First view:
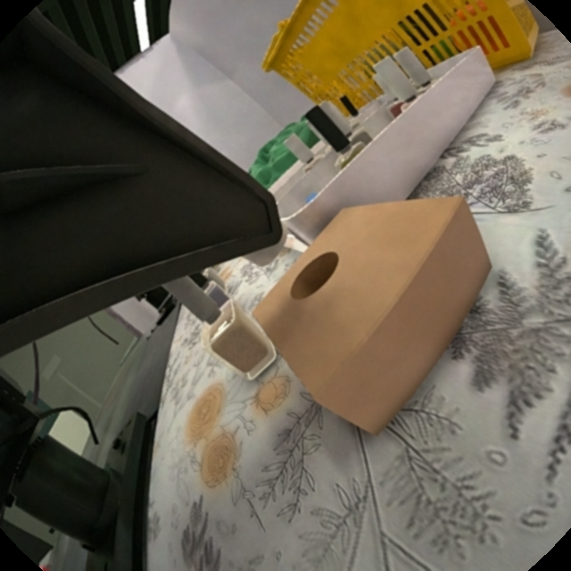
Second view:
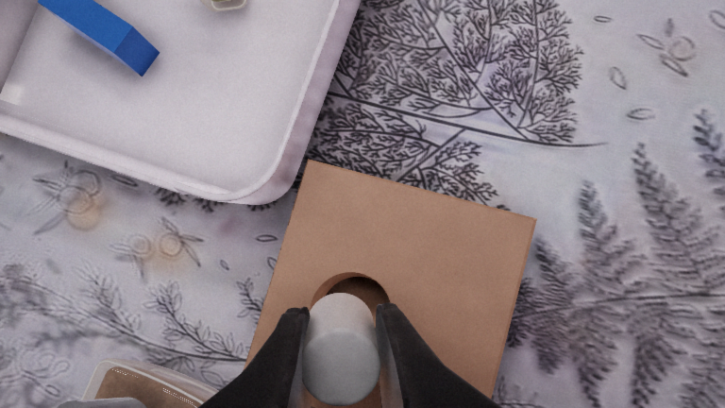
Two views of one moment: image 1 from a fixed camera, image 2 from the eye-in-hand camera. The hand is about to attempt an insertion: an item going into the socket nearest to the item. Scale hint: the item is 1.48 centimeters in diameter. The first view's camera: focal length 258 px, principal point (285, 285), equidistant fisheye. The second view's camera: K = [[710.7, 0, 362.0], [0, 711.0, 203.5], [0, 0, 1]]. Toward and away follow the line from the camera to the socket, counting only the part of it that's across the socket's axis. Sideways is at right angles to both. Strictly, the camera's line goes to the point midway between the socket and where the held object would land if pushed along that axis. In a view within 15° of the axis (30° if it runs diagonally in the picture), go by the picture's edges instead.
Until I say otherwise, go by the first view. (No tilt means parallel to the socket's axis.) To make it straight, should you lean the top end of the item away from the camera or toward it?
away
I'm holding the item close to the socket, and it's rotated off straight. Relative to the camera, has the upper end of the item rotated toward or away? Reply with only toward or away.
toward
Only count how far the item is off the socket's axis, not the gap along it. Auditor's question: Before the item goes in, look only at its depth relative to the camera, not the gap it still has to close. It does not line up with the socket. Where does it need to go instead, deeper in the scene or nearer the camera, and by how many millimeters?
Deeper in the scene, 1 mm
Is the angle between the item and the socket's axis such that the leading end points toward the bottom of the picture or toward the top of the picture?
up
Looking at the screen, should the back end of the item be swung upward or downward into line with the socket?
upward
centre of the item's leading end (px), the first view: (271, 244)
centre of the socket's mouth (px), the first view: (313, 274)
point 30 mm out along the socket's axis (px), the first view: (245, 207)
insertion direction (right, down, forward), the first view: [0.68, 0.63, 0.36]
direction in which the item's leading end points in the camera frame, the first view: [0.73, 0.39, 0.56]
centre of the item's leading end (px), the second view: (340, 325)
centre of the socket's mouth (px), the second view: (350, 313)
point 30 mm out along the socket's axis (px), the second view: (330, 310)
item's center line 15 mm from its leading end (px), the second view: (340, 345)
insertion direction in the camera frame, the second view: [0.12, 0.17, 0.98]
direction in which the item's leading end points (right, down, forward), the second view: [-0.03, -0.10, 0.99]
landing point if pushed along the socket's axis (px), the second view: (350, 325)
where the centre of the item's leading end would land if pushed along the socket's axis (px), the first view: (309, 281)
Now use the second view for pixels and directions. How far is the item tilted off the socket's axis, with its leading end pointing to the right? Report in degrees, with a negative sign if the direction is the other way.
-8
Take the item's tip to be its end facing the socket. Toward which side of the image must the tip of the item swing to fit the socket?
Right
